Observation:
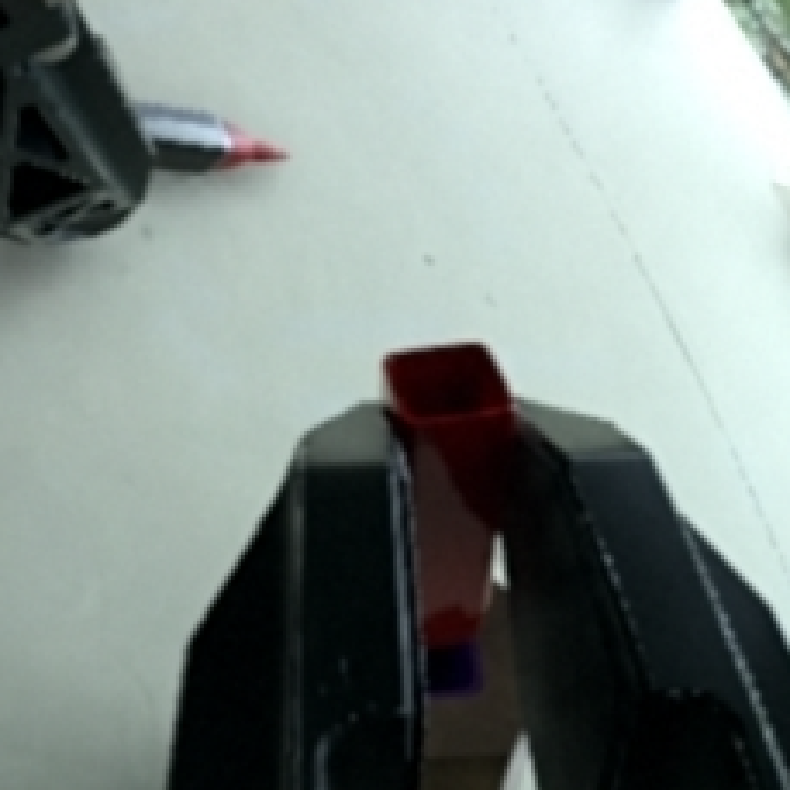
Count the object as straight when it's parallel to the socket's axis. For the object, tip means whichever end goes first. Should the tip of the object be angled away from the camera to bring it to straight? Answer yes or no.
no
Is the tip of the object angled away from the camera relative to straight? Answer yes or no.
yes
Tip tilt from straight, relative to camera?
4° away from the camera.
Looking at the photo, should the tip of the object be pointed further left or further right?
It should be pointed further left.
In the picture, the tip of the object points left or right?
right
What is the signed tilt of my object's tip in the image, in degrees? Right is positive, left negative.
2°
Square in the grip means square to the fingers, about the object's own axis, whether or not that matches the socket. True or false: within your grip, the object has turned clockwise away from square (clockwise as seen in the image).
False
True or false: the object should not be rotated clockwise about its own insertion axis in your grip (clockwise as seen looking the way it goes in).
False
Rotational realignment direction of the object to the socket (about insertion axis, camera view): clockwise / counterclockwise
clockwise
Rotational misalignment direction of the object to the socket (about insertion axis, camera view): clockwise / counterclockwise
counterclockwise
